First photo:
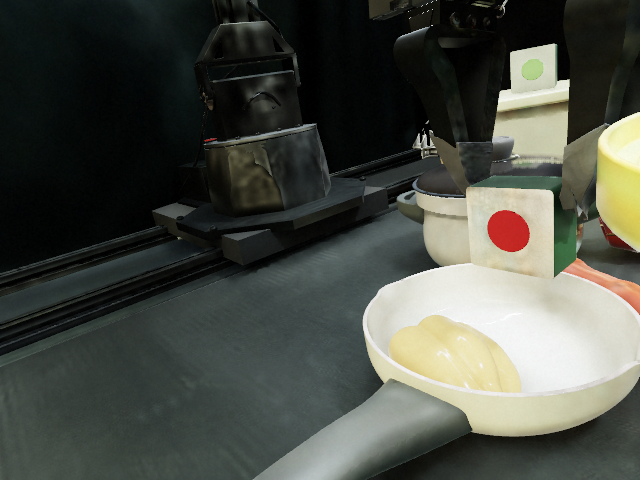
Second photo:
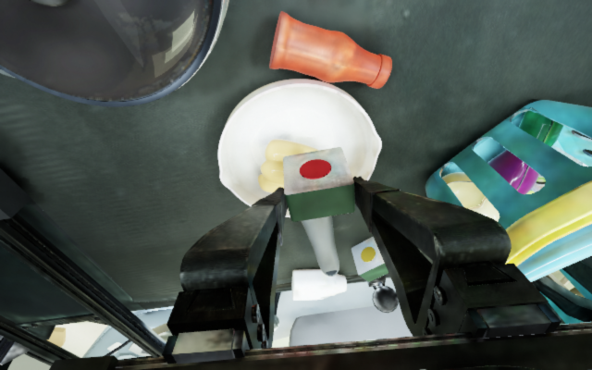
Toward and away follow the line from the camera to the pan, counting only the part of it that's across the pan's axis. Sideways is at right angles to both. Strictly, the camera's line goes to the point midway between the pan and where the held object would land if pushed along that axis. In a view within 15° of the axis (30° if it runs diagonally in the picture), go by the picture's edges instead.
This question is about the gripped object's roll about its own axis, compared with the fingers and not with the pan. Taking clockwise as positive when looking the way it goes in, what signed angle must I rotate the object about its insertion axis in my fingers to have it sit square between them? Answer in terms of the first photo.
4°

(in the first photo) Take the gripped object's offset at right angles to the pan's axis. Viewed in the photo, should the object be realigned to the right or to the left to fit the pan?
Left

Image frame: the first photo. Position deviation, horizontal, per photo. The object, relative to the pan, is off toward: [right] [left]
Right
